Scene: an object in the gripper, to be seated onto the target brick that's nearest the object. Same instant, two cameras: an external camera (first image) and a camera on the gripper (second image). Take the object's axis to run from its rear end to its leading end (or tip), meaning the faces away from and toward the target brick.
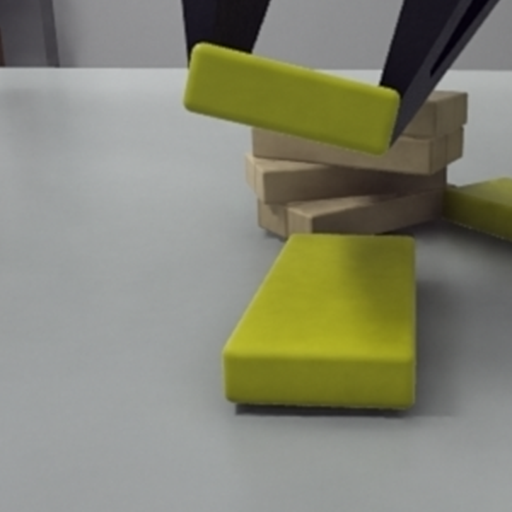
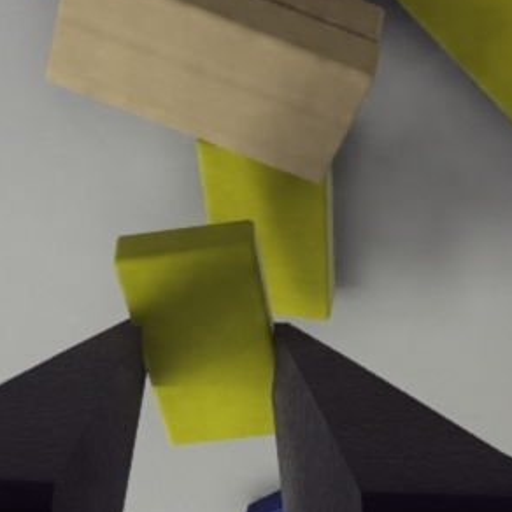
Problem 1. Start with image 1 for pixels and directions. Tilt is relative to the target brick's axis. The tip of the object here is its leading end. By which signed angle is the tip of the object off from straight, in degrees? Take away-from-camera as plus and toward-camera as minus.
-5°
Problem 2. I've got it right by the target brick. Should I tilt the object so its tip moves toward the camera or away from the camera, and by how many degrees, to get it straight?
Tip away from the camera, 5°
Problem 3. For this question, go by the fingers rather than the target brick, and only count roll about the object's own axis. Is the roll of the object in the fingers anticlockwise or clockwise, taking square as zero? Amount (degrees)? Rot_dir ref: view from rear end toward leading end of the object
12° anticlockwise
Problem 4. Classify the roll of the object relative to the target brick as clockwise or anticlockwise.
Anticlockwise
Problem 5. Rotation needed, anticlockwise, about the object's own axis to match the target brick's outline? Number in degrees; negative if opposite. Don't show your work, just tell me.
-7
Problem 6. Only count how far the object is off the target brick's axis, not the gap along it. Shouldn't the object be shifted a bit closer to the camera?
Yes
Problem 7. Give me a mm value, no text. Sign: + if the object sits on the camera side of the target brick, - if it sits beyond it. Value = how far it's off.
-1
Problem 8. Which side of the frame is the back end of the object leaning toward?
Right
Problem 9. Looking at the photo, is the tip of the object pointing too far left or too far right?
It's pointing too far left.
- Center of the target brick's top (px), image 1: (336, 279)
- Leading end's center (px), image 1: (297, 126)
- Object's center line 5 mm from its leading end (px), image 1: (306, 88)
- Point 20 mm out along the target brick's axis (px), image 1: (334, 136)
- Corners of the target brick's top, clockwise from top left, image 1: (289, 232), (417, 235), (410, 354), (211, 346)
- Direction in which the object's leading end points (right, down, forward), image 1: [-0.24, 0.96, 0.13]
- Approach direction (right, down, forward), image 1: [-0.01, 0.97, 0.25]
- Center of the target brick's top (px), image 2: (264, 239)
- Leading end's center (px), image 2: (209, 326)
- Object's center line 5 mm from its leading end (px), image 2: (208, 347)
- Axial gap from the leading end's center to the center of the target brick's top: 21 mm
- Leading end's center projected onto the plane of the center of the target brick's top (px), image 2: (236, 233)
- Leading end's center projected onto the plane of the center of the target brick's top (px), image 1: (301, 276)
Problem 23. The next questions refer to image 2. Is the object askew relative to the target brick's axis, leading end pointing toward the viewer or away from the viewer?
Away
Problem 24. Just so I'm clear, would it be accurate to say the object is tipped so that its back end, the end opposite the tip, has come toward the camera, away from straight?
Yes
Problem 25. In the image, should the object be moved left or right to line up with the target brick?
Right
